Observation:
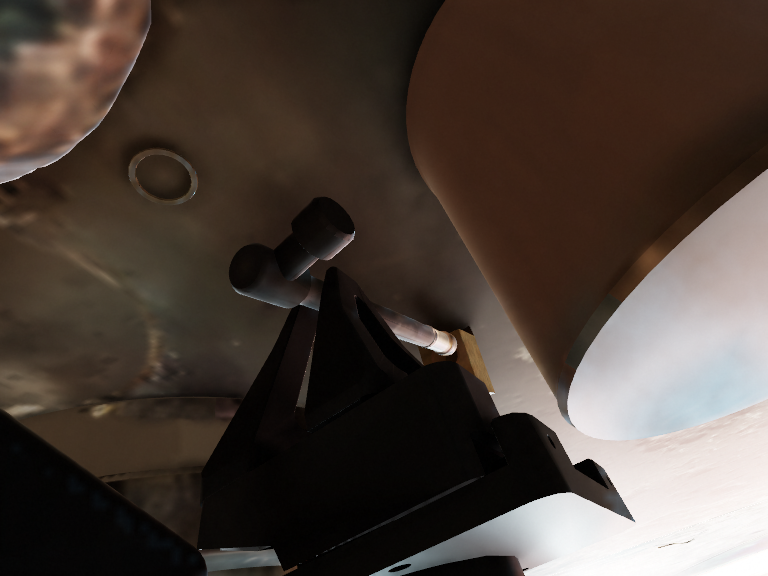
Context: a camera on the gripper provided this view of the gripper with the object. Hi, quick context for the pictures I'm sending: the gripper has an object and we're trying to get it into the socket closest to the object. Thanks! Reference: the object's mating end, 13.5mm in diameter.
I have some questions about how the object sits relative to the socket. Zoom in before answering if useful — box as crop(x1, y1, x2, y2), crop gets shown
crop(400, 290, 500, 390)
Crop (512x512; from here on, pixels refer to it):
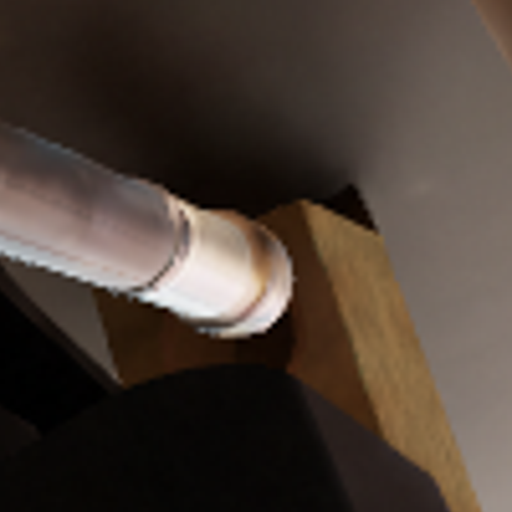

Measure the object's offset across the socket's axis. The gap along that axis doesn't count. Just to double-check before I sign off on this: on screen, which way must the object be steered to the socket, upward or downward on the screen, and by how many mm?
Downward, 6.7 mm

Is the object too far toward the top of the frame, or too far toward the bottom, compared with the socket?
Too far toward the top

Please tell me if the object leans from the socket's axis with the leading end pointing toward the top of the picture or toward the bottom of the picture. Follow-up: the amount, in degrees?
down, 1°

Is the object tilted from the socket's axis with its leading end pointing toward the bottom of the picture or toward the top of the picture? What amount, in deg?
down, 1°

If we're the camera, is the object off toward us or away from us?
toward us

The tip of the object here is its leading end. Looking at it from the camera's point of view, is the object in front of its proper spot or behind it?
front
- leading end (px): [242, 280]
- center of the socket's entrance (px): [232, 338]
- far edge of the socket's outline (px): [174, 318]
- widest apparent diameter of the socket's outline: 134 px
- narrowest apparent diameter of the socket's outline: 123 px
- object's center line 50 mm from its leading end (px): [44, 204]
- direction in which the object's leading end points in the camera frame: [0.50, 0.26, 0.83]
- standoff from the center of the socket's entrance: 9.9 mm
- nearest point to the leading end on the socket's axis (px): [199, 328]
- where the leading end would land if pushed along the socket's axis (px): [274, 292]
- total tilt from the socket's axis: 1°
